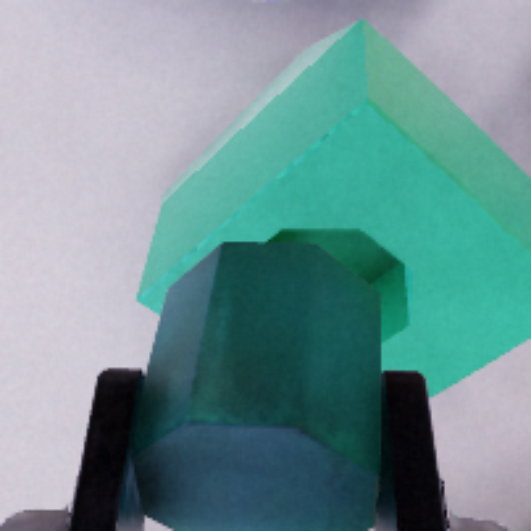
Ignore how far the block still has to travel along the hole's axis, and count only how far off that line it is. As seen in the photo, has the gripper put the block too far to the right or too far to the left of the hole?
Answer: It has put it too far to the left.

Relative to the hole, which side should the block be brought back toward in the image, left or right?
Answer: Right

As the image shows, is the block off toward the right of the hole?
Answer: No

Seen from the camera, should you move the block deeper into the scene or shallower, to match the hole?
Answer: Deeper

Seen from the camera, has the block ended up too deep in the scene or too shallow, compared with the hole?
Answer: Too shallow

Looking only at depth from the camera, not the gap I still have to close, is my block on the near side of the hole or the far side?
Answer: It's on the near side.
